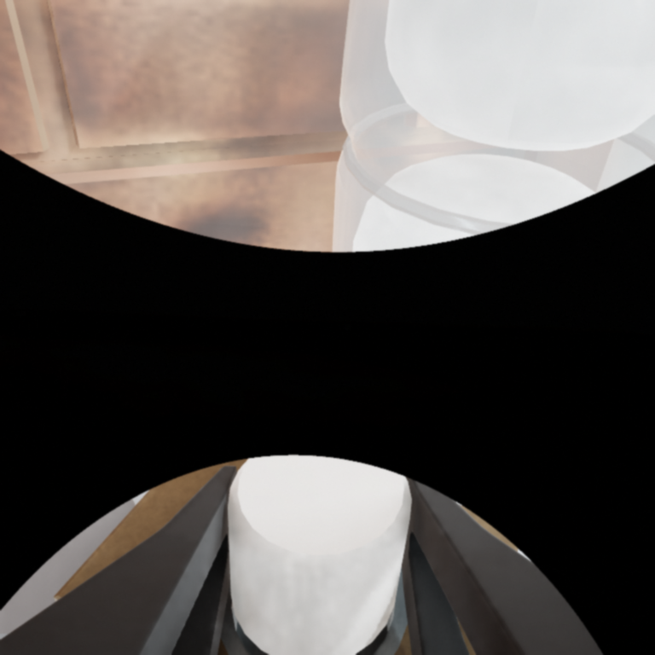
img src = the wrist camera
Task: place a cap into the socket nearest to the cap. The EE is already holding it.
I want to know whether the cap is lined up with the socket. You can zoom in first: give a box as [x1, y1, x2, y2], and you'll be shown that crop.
[190, 335, 510, 655]
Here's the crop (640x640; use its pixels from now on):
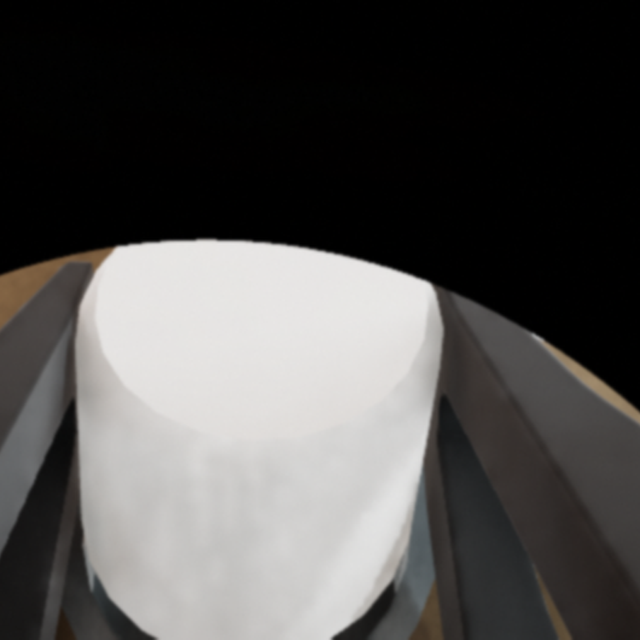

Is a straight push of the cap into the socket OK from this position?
No. Swing the cap's back end 7 deg closer to the camera, pivoting on its leading end. Then slide it straight in.
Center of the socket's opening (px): (249, 511)
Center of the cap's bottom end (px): (249, 489)
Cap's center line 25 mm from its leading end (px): (260, 327)
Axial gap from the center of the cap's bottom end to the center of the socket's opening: 5 mm
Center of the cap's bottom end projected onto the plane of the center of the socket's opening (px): (247, 513)
